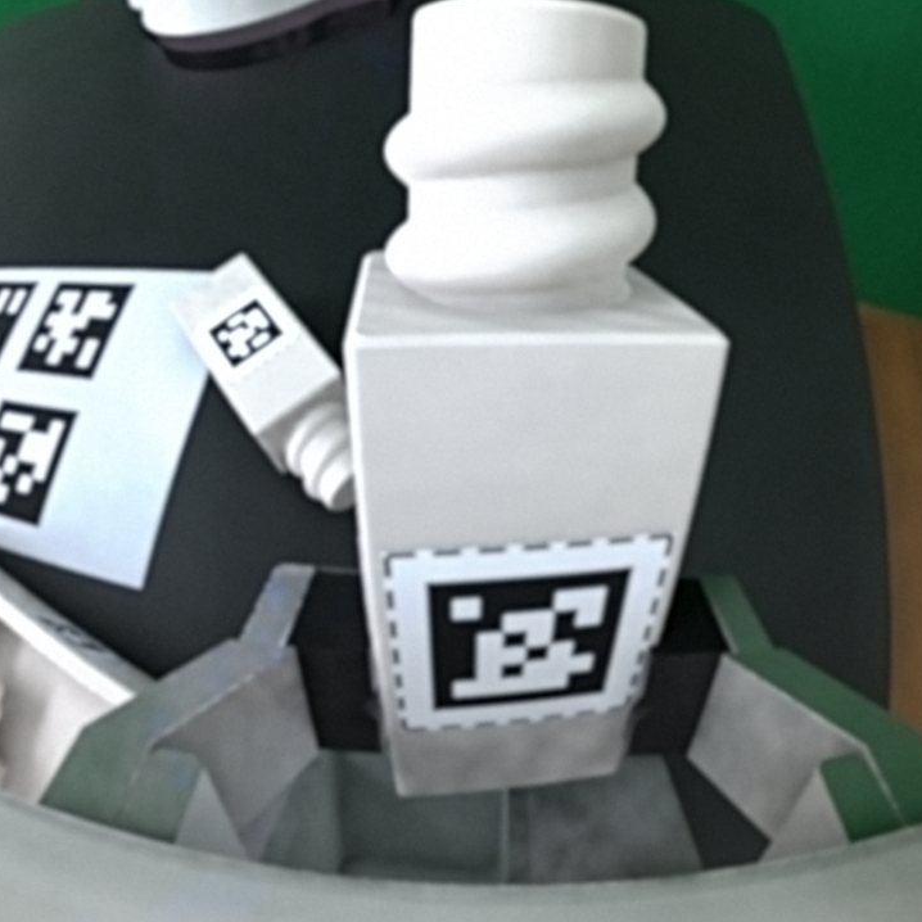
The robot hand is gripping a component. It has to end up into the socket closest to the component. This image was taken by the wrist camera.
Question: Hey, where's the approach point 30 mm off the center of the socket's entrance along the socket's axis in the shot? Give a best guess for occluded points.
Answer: [402, 655]
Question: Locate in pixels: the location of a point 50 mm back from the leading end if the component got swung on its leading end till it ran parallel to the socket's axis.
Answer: [513, 365]
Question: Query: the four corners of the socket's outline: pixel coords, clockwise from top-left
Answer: [330, 743], [507, 758], [507, 890], [280, 865]
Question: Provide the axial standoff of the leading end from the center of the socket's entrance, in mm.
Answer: 20.9 mm
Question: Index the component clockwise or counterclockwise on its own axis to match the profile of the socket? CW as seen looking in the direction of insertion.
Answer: clockwise
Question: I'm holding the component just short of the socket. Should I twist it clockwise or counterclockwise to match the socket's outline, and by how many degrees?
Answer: Clockwise, 10 degrees.
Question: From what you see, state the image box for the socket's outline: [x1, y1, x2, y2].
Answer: [280, 743, 507, 890]
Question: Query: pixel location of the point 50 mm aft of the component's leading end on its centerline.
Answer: [510, 401]
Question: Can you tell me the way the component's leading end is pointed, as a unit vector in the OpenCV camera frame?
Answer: [-0.05, 0.88, 0.47]
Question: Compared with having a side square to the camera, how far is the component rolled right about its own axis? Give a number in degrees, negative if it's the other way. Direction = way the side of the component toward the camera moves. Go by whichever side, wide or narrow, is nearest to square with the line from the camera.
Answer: 11
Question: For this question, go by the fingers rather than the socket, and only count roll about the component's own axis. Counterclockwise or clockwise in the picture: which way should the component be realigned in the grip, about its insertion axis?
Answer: clockwise
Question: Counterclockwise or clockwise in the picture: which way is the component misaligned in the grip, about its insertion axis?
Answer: counterclockwise
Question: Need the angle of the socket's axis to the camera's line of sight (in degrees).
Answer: 47 degrees
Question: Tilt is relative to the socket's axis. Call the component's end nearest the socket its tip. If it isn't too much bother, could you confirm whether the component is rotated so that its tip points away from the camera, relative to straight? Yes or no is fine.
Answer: Yes
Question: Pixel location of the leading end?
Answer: [494, 705]
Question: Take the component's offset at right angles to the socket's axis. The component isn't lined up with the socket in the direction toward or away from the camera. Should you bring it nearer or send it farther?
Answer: Nearer
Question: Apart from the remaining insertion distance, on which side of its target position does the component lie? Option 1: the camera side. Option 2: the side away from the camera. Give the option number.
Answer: 2
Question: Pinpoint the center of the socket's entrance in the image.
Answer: [405, 810]
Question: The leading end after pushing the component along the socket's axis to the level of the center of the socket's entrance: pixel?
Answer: [488, 805]
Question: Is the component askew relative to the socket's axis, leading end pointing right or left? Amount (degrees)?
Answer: right, 2 degrees
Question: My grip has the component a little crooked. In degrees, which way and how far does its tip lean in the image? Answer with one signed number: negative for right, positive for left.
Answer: -2°
